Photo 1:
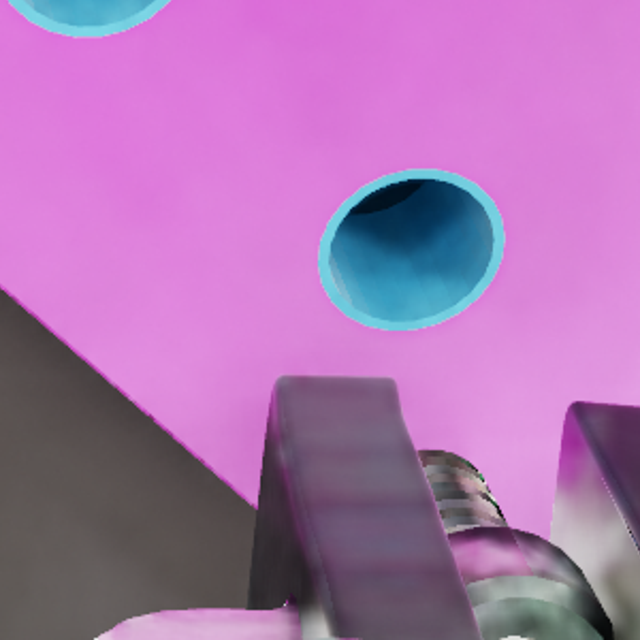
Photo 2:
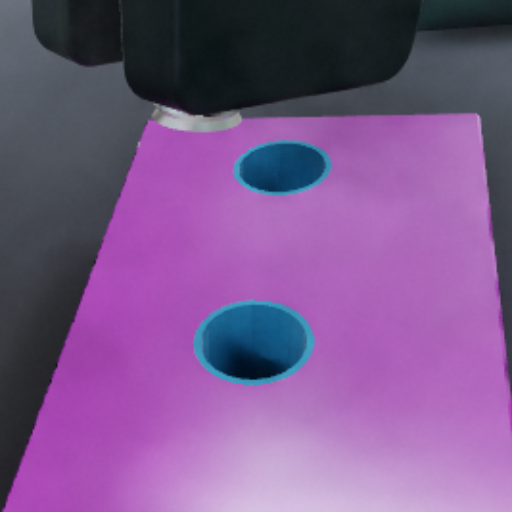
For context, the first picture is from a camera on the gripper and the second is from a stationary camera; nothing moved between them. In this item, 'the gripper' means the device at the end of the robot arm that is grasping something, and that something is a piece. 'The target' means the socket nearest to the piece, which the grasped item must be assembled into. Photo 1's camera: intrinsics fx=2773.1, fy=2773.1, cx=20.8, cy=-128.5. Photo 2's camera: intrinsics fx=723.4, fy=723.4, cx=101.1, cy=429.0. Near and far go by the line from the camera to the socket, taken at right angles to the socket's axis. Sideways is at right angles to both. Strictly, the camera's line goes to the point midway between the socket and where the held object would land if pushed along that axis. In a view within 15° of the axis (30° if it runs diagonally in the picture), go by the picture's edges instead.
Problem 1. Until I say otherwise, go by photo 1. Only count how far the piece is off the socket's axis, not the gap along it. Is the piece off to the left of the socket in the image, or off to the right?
It's off to the left.
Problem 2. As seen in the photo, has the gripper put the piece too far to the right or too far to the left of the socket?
It has put it too far to the left.
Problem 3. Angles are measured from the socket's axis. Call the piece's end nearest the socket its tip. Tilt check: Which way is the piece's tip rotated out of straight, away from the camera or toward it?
The tip is rotated 14° away from the camera.
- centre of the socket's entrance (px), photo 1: (411, 250)
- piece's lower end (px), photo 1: (427, 509)
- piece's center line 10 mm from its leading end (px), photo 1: (461, 582)
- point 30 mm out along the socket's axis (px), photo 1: (535, 524)
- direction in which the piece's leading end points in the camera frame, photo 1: [-0.05, -0.19, 0.98]
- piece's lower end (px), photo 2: (196, 116)
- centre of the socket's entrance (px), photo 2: (252, 340)
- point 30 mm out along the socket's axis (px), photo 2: (254, 75)
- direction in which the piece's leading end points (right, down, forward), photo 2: [-0.01, 0.76, 0.65]
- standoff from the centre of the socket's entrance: 25.5 mm
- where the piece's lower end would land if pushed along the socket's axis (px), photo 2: (209, 324)
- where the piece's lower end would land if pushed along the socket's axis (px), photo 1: (335, 279)
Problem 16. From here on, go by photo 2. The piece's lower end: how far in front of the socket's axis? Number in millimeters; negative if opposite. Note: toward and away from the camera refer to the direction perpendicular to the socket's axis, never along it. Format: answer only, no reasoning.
-2.9
